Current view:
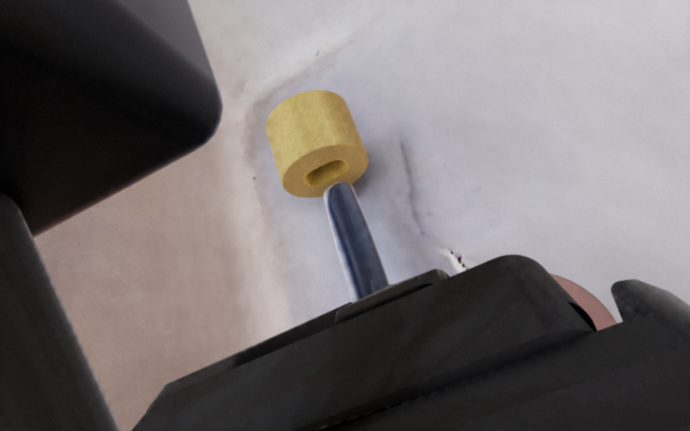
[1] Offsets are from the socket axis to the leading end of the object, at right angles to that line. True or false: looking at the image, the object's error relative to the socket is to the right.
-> True
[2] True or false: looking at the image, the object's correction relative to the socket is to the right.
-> False
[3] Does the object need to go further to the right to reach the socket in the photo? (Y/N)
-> N
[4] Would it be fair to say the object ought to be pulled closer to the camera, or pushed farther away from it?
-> pulled
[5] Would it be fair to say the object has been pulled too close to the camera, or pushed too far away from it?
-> pushed
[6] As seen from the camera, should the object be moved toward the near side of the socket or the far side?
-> near
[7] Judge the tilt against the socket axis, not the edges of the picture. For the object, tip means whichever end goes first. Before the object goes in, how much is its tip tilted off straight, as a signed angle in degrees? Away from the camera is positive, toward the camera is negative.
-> +11°
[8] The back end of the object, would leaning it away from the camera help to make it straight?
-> Yes
